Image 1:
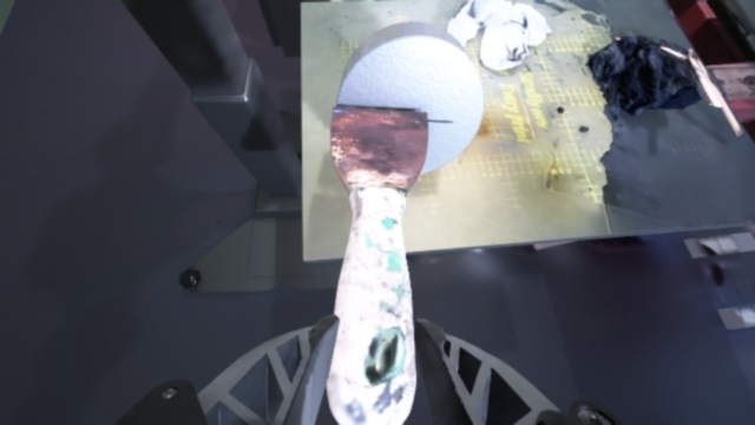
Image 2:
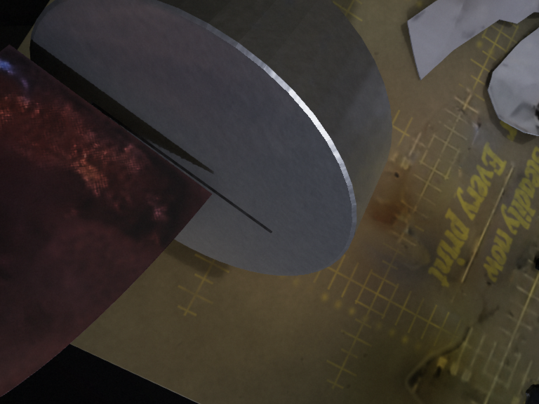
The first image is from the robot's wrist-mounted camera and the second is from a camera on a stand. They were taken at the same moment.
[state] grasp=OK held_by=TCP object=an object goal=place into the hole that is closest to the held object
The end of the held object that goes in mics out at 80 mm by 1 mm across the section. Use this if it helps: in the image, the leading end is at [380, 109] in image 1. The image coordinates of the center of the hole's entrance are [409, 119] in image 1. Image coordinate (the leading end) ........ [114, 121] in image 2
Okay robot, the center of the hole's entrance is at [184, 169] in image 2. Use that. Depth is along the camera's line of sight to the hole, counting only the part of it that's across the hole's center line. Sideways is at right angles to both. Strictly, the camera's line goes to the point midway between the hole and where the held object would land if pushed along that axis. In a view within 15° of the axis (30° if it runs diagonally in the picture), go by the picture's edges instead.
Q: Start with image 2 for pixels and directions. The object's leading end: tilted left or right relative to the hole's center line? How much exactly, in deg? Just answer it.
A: right, 1 deg

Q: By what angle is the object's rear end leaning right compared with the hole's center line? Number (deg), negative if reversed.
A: -1

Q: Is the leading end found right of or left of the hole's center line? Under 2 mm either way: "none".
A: left

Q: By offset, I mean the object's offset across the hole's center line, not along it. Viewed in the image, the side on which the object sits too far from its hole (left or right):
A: Left

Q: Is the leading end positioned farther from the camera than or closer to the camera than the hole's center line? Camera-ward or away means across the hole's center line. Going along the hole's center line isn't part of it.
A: closer

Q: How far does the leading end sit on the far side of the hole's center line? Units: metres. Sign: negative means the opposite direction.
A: -0.007
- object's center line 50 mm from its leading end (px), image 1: [379, 143]
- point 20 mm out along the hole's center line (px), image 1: [410, 131]
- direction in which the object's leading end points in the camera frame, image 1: [0.02, -0.74, 0.67]
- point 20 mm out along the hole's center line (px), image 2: [153, 209]
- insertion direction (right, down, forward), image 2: [0.44, -0.73, 0.53]
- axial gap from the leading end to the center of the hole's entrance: 0.007 m
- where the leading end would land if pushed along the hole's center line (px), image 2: [127, 108]
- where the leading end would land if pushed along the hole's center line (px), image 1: [380, 105]

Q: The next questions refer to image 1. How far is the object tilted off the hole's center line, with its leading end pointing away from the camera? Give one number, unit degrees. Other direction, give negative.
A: 0
